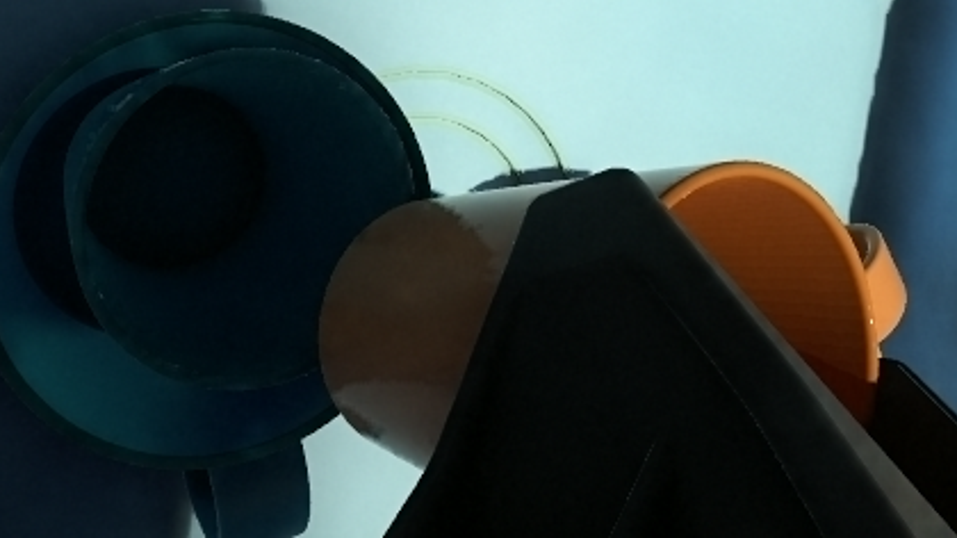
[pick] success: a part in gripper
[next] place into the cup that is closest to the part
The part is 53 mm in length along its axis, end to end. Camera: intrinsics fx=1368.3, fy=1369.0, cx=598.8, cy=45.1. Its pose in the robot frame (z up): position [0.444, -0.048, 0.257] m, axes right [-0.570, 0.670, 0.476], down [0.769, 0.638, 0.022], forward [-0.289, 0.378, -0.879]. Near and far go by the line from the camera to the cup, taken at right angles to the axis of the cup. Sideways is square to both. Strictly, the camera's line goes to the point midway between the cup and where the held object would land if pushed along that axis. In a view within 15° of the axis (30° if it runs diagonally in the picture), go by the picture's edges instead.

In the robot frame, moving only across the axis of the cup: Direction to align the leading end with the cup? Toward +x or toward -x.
+x
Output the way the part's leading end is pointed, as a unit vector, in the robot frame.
[0.21, -0.14, -0.97]
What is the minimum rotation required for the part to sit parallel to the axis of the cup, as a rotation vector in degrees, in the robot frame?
[8, 12, 0]
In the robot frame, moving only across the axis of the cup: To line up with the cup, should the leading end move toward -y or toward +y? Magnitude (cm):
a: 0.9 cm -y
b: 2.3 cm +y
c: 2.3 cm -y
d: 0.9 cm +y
c
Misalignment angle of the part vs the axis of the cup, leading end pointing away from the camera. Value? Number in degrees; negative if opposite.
-10
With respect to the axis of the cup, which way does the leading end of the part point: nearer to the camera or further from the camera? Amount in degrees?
Nearer, 10 degrees
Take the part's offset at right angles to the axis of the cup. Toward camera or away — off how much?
23 mm away from the camera.
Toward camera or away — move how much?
23 mm toward the camera.
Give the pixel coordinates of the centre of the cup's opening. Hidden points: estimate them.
(254, 219)
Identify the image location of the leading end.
(423, 324)
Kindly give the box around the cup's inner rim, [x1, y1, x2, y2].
[86, 61, 405, 379]
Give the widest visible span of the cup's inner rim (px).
328 px
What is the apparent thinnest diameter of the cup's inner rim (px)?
306 px
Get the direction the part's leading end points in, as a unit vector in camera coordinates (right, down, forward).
[-0.67, 0.05, 0.74]
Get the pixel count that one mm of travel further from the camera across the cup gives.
8.2
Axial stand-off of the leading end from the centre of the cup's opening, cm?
0.6 cm
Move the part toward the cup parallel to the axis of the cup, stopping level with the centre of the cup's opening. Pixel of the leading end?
(405, 313)
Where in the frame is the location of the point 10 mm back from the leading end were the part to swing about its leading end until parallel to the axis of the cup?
(455, 341)
